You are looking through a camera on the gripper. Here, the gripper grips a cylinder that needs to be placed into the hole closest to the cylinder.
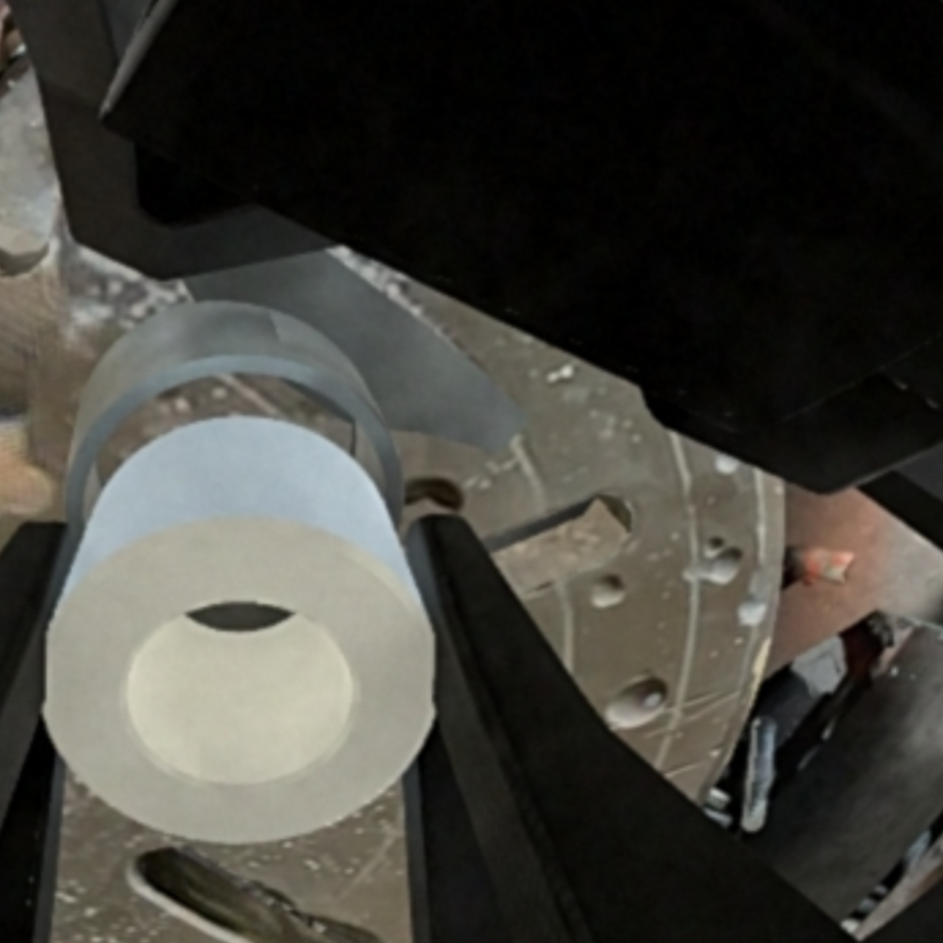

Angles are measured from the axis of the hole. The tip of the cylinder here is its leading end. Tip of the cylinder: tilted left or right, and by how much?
Right by 3°

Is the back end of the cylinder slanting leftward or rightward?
It slants leftward.

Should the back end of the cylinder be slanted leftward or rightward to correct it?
It should be slanted rightward.

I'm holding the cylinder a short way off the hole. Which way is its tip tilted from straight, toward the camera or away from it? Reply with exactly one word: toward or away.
away

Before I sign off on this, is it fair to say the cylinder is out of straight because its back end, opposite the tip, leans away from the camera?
No

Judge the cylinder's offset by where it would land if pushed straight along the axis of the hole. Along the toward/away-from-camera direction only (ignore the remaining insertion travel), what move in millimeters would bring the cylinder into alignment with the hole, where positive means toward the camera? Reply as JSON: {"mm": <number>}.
{"mm": 4}

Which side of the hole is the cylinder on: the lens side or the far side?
the far side

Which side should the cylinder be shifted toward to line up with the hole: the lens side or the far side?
the lens side
